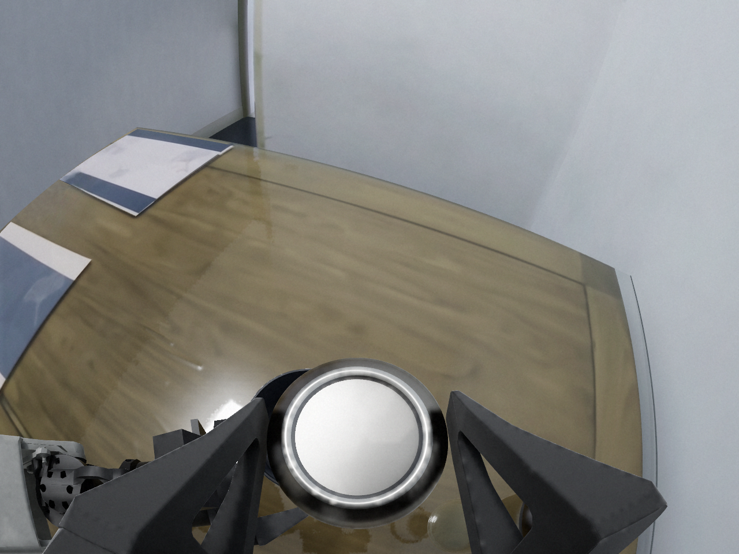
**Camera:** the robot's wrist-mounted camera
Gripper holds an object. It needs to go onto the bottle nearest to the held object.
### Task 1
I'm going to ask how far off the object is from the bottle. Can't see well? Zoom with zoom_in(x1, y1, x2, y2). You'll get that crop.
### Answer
zoom_in(170, 184, 540, 554)
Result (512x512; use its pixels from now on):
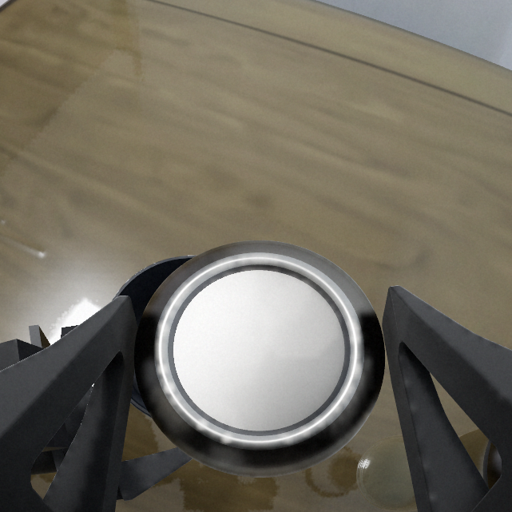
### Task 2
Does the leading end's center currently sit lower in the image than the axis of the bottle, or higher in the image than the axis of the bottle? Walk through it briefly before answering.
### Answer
Leading end at x=259, y=357, bottle at x=192, y=336
Gap along the axis ≈ 24.8 mm
Pushed straight on, it lands at x=253, y=374
Its miss has a component of 33.9 px toward the bottom of the picture
Scale that way ≈ 3.01 px/mm
Offset = 33.9 / 3.01 = 11.3 mm
So: lower
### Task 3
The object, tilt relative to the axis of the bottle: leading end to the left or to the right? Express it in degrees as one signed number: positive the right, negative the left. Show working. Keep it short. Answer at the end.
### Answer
Leading end at x=259, y=357
10 mm back along its center line: x=258, y=349
If it were straight, that would be at x=262, y=348
The difference has a component of 3.8 px to the left
At about 4.19 px/mm, that's 3.8 / 4.19 = 0.9 mm
Its tail end leans asin(0.9 / 10) = 5° that way, so its leading end points to the right
So: +5
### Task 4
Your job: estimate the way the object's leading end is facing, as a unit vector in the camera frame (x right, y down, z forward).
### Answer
[-0.02, 0.65, 0.76]
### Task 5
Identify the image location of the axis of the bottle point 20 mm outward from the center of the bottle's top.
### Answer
x=188, y=317
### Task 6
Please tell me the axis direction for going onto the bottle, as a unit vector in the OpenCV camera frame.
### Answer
[-0.11, 0.66, 0.74]
